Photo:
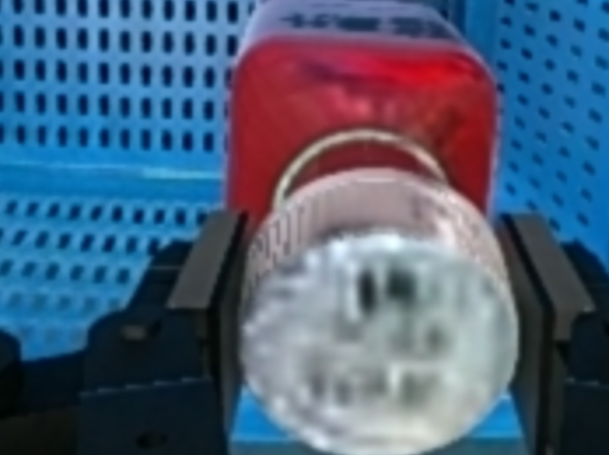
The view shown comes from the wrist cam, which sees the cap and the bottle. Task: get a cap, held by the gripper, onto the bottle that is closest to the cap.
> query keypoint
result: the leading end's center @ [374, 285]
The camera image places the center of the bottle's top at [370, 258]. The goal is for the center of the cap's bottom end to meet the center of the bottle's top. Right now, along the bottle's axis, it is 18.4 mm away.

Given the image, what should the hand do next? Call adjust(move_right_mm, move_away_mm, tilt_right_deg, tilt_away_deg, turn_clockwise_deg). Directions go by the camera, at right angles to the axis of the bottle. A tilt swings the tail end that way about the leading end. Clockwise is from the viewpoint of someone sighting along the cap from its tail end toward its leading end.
adjust(0.0, 3.5, 4, -9, 0)
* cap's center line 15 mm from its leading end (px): [377, 346]
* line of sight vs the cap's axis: 34°
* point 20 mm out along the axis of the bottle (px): [378, 310]
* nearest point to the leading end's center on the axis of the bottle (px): [377, 305]
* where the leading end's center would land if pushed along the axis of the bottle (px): [367, 239]
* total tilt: 9°
